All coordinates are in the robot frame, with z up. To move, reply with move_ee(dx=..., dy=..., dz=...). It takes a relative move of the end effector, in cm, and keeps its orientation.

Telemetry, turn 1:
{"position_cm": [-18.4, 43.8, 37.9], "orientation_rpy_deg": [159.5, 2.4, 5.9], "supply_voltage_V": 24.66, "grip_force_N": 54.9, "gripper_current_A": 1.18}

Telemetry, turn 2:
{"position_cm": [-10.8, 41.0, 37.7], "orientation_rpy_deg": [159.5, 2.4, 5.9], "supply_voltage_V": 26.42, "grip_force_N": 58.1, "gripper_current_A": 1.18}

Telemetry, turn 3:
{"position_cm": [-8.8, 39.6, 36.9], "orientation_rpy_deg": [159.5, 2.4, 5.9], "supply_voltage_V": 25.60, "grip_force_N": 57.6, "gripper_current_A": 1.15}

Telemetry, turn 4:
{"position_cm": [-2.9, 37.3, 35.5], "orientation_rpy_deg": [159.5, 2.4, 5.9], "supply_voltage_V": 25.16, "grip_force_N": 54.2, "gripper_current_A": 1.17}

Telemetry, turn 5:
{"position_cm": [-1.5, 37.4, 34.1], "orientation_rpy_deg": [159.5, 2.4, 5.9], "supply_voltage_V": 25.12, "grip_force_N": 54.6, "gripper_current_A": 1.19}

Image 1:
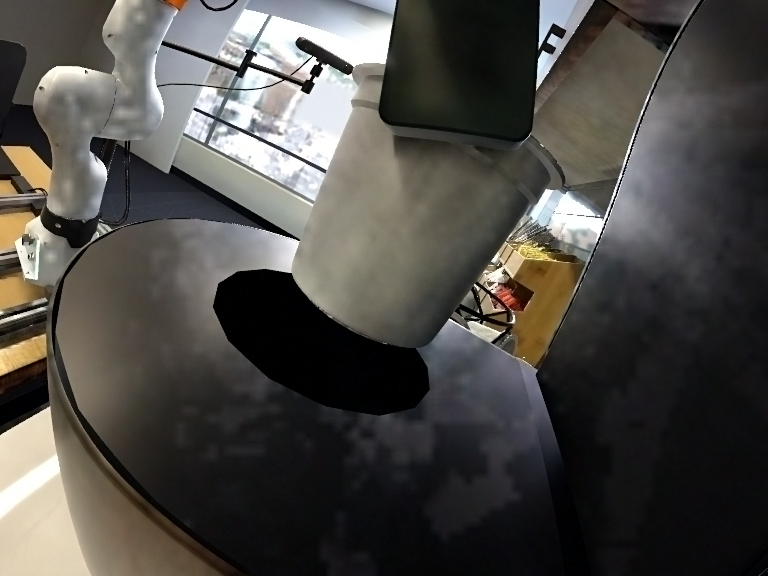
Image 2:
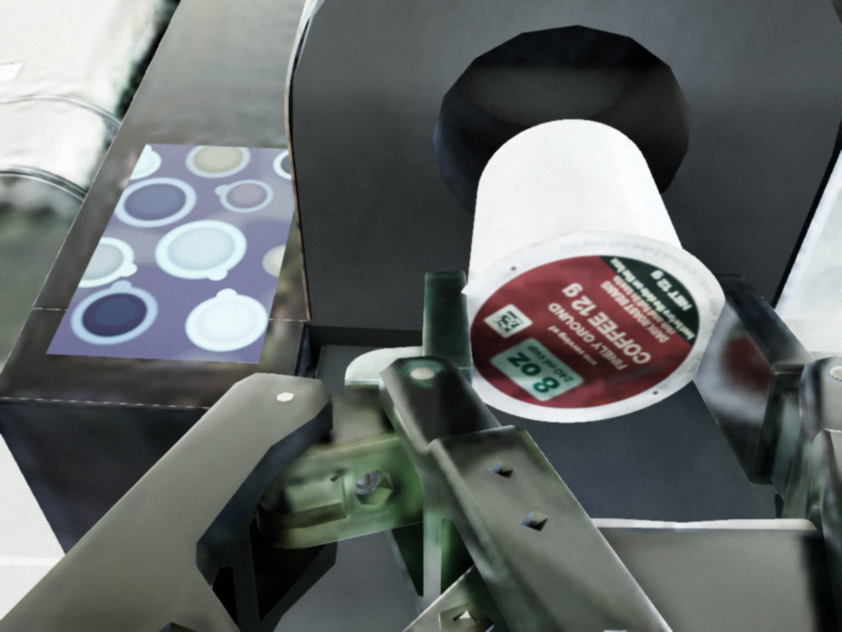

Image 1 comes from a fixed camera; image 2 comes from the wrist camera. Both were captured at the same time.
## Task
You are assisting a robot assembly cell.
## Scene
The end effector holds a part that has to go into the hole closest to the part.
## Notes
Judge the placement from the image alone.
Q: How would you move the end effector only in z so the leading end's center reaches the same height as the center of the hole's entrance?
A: move_ee(dx=0.0, dy=0.0, dz=-1.0)

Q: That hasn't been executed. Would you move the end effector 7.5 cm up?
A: move_ee(dx=0.0, dy=0.0, dz=7.5)
